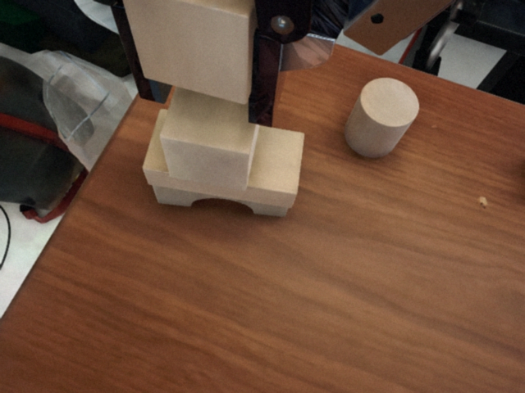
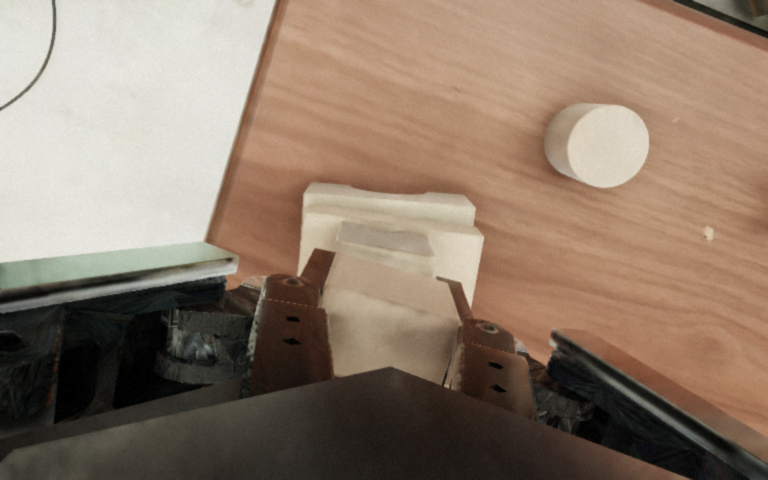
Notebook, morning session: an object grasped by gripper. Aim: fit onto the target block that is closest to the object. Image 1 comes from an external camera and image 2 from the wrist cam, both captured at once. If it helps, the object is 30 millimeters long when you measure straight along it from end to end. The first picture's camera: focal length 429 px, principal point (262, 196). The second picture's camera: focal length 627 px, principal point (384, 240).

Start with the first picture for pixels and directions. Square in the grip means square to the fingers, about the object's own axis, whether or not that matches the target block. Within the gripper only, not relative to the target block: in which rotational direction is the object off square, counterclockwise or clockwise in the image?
Clockwise
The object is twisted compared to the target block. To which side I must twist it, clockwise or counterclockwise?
Counterclockwise
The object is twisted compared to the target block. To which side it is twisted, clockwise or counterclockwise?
Clockwise
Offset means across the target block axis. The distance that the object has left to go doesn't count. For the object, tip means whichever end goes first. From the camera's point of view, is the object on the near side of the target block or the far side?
The far side.
